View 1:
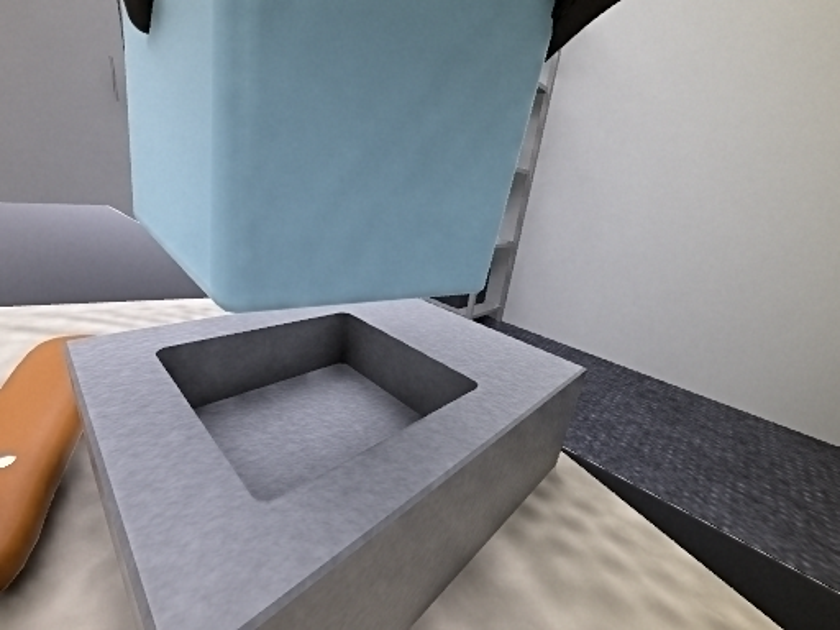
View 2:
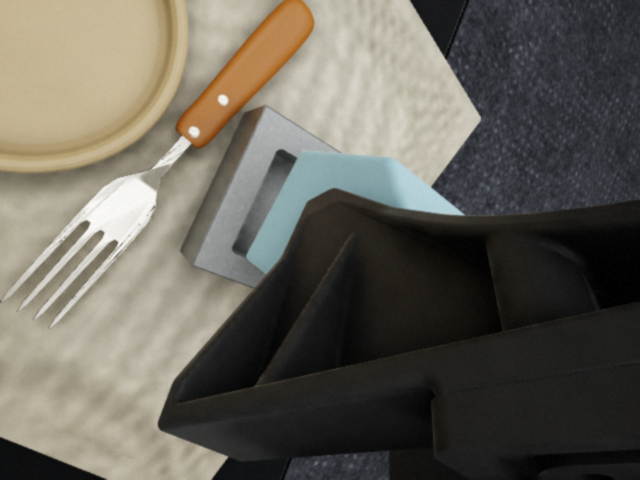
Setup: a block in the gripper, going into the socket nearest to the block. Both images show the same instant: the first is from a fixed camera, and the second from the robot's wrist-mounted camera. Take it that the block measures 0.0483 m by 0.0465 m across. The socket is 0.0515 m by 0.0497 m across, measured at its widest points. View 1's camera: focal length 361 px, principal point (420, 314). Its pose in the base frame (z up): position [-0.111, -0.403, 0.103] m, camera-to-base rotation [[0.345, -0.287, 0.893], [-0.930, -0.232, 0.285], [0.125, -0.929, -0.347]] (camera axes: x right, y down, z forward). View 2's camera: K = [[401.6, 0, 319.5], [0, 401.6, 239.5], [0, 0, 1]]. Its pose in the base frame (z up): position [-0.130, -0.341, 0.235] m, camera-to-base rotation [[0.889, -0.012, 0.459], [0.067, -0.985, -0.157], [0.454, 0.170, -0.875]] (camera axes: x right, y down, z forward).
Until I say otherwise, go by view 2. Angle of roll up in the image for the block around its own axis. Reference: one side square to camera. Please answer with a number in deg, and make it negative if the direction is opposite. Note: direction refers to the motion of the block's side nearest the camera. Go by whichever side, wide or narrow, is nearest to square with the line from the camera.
6
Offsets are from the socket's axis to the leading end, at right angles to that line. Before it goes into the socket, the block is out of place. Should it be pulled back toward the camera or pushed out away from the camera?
Pushed out
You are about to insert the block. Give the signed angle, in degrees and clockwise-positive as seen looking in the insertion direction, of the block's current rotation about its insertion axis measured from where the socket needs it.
+3°
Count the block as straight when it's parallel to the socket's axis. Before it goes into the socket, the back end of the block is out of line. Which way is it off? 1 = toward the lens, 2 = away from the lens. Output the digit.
2
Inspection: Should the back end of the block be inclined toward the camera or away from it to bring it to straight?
The back end should be inclined 4° toward the camera.
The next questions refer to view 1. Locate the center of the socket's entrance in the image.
(321, 367)
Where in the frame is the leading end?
(312, 259)
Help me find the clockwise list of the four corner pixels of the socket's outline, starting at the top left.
(152, 349), (345, 311), (482, 385), (259, 508)
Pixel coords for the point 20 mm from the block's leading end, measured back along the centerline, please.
(324, 143)
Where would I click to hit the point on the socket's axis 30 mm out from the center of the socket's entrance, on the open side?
(325, 228)
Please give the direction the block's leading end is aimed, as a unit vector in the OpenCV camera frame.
[-0.20, 0.93, 0.32]
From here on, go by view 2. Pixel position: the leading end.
(316, 227)
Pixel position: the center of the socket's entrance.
(299, 221)
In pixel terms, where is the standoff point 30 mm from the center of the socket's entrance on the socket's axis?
(329, 230)
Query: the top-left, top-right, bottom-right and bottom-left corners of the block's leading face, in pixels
(301, 148), (379, 202), (330, 296), (243, 257)
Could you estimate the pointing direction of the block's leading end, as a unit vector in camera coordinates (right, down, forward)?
[-0.49, -0.23, 0.84]
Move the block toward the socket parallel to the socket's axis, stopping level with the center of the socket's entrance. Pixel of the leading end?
(293, 220)
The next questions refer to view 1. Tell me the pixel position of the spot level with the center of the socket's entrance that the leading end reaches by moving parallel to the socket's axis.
(310, 373)
